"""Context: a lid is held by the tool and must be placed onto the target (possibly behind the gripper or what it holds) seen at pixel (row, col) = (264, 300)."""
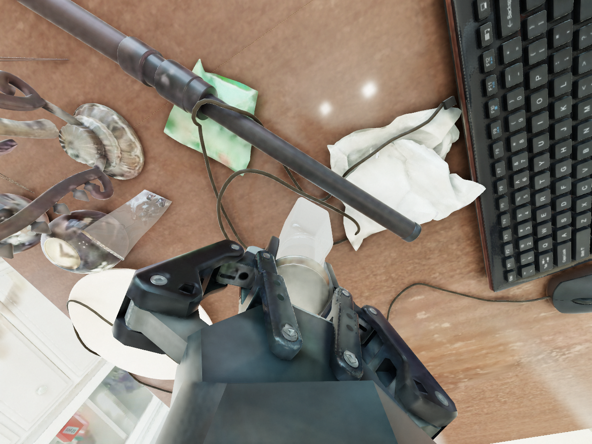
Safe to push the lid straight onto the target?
Not yet. Move the lid 2.2 mm to the right. Then push it straight on.
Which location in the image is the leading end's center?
[295, 283]
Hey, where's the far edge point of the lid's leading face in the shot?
[292, 309]
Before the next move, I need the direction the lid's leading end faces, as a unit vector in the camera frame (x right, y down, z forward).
[0.05, -0.35, 0.94]
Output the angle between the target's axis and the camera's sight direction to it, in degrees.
33.3°
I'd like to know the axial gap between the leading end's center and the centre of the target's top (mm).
23.7 mm
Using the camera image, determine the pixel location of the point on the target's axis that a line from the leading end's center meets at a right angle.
[298, 283]
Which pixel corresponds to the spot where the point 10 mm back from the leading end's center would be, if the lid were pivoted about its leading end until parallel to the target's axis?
[294, 293]
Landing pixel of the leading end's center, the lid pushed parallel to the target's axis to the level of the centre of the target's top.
[297, 264]
